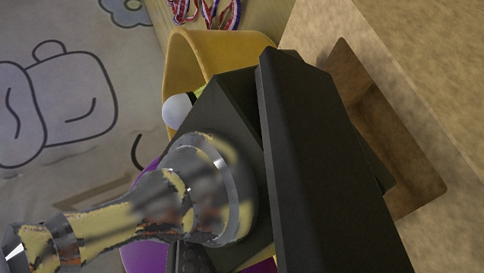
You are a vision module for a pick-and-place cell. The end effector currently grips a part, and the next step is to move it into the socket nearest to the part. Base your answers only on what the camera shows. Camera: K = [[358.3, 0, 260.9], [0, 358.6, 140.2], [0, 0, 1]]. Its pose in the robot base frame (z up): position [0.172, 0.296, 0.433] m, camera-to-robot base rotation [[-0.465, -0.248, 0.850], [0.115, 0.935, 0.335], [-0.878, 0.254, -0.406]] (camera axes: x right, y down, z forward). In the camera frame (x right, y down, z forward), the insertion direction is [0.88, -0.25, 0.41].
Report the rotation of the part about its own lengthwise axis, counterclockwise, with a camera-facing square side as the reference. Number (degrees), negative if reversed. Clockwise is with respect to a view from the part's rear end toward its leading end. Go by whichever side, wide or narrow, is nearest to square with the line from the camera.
18
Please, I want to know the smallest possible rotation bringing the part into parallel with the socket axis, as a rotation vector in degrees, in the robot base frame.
[-8, 21, 0]
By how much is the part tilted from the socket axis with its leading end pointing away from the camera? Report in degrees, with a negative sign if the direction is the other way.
23
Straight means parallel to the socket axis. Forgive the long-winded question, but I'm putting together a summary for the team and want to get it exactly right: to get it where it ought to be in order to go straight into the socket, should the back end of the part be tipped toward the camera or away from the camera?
Away
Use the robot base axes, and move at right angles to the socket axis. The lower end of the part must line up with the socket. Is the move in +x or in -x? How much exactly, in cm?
-x, 1.04 cm
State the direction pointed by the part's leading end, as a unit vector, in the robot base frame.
[0.36, 0.14, -0.92]
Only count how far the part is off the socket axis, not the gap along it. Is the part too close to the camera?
No.
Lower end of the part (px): [295, 154]
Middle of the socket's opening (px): [350, 147]
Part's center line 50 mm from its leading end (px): [168, 202]
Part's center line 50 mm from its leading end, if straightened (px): [144, 203]
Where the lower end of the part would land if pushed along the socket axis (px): [330, 143]
